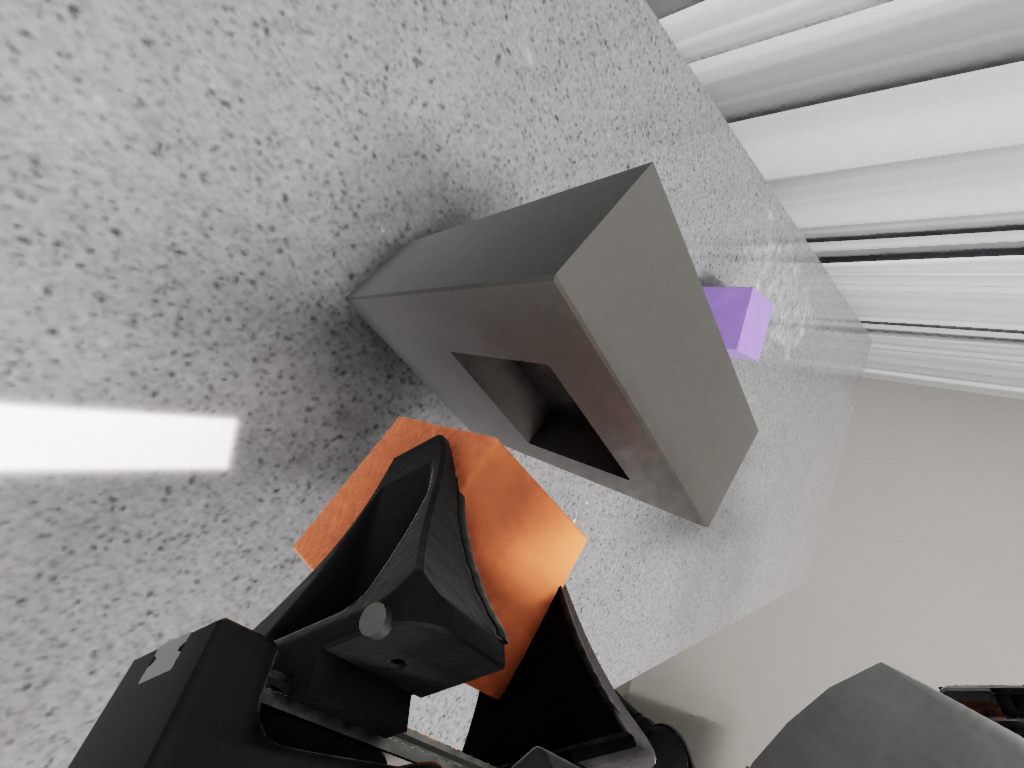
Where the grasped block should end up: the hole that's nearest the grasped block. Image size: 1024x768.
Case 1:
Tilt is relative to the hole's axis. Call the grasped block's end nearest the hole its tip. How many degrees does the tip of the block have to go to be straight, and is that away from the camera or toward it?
4.8°, toward the camera
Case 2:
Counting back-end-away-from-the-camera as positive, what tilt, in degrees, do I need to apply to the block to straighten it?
4.8 degrees
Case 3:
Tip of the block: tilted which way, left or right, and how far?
3.9° to the left
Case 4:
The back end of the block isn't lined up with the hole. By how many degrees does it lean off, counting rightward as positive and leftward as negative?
+3.9°
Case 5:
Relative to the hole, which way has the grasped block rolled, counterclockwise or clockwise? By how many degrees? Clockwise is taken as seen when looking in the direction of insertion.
0.7° clockwise
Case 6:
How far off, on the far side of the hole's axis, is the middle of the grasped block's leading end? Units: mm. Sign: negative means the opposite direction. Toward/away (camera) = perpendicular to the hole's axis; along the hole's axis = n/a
-0.2
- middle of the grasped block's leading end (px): (490, 474)
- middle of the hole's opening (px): (536, 413)
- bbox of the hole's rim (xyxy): [449, 351, 630, 480]
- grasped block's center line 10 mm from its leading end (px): (476, 496)
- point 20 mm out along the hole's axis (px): (506, 451)
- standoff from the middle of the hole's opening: 30.8 mm
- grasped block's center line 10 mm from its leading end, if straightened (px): (474, 495)
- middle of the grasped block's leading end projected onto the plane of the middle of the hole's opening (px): (537, 413)
